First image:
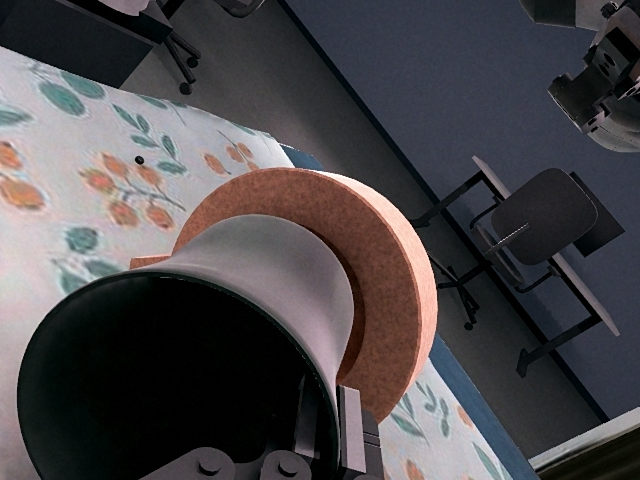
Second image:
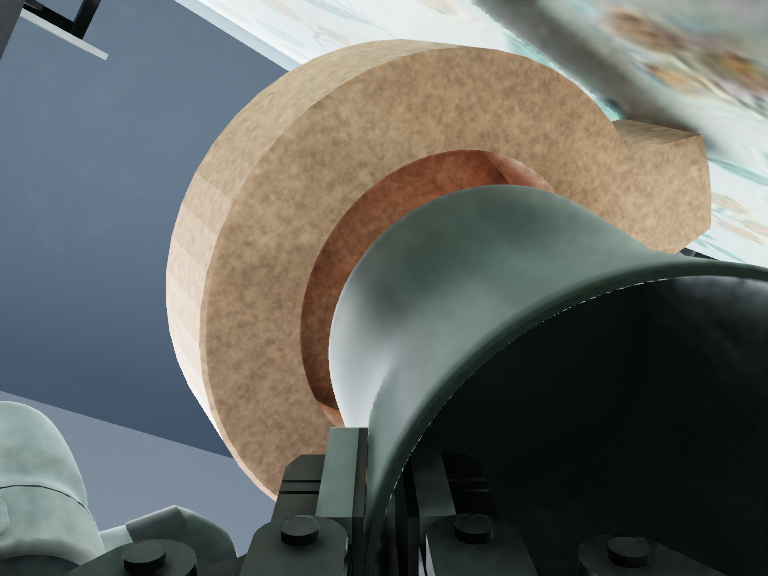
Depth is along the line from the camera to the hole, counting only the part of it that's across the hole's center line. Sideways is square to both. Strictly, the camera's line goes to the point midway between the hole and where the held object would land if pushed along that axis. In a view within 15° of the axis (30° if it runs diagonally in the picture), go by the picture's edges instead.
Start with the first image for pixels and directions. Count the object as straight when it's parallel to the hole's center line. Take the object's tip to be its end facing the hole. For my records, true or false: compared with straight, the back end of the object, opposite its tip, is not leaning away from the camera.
True

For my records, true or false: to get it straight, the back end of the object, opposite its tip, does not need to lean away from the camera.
False

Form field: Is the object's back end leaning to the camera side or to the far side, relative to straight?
The back end leans 10.3° to the camera side.

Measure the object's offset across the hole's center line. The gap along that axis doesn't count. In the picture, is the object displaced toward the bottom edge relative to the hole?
No

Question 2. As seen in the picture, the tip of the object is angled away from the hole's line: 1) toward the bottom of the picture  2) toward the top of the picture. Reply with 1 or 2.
2
